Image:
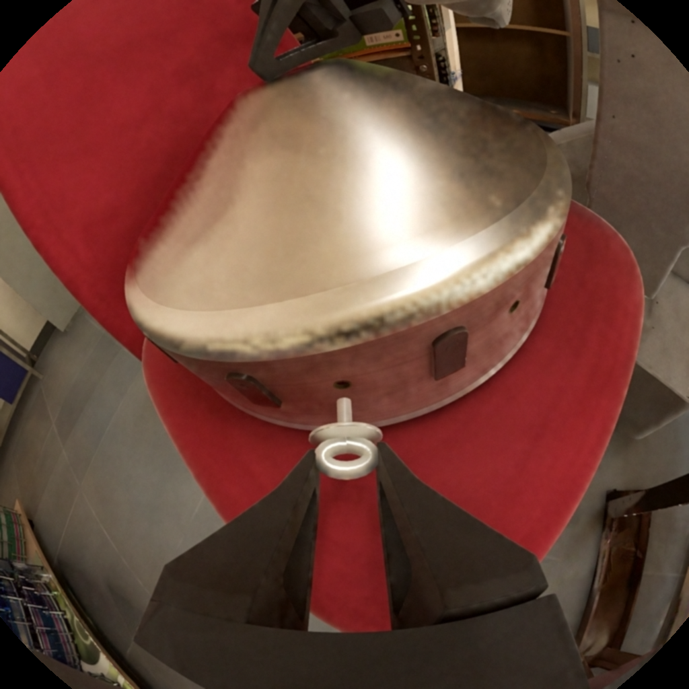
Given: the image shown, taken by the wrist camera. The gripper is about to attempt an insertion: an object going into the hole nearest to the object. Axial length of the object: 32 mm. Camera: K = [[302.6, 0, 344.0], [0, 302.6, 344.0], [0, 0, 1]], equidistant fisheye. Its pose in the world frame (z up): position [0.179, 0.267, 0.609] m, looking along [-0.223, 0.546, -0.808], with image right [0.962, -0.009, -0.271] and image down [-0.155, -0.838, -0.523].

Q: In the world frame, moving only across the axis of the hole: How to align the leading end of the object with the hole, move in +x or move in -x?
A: -x

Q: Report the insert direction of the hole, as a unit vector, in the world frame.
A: [-0.05, 1.00, 0.00]

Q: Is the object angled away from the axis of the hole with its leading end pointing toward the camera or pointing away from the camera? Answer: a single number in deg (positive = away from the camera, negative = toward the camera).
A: 6

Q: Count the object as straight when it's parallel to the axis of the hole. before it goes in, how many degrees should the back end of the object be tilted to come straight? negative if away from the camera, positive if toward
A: -6°
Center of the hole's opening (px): (342, 385)
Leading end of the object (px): (343, 401)
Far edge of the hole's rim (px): (342, 388)
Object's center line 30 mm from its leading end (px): (347, 474)
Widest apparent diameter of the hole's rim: 15 px
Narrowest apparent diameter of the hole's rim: 7 px
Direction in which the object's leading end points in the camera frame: [-0.04, -0.77, 0.63]
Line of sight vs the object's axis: 62°
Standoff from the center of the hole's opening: 8.4 mm
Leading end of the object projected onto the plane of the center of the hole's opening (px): (342, 382)
